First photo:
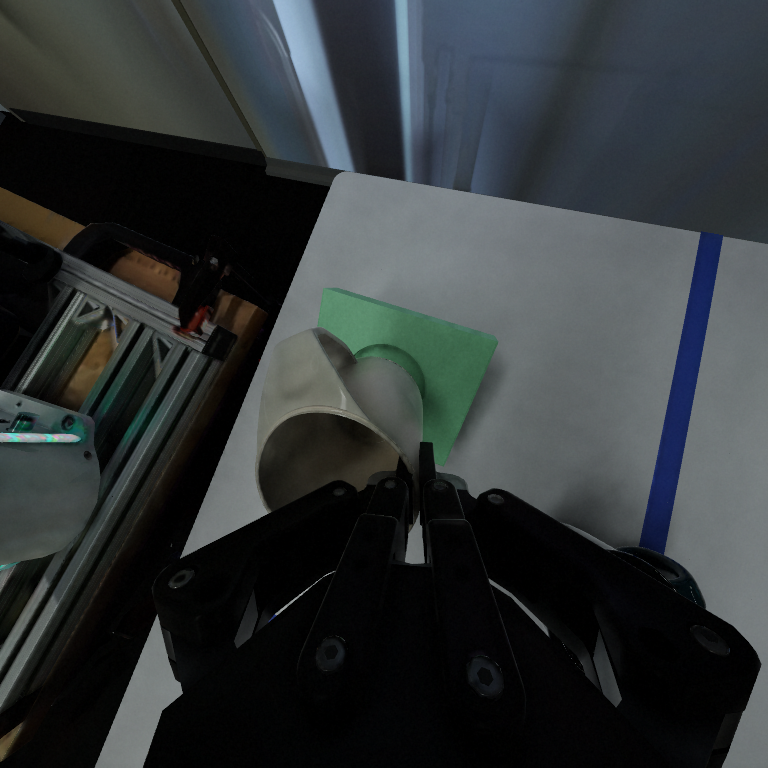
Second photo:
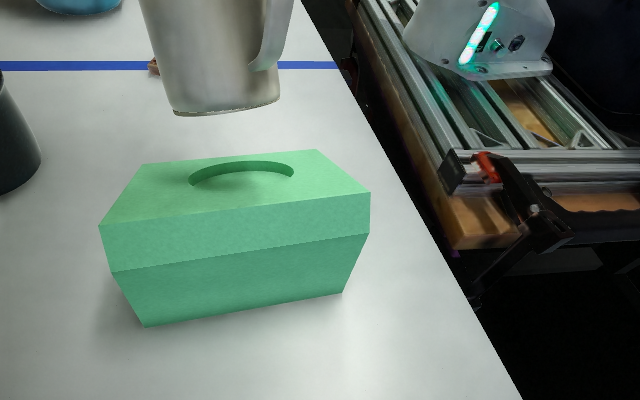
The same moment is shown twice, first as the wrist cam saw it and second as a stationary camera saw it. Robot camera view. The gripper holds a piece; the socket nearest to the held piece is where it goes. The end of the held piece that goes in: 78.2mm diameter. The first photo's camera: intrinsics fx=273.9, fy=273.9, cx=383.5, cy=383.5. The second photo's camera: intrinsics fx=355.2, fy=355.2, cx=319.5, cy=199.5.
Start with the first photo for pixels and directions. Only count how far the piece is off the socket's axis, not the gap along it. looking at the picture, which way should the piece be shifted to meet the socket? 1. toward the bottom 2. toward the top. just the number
1
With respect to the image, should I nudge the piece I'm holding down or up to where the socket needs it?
down
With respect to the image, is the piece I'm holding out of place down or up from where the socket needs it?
up
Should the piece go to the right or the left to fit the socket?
It should go to the left.
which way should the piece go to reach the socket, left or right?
left
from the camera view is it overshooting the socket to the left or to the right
to the right
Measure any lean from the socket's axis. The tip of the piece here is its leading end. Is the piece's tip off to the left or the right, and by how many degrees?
The left, 6°
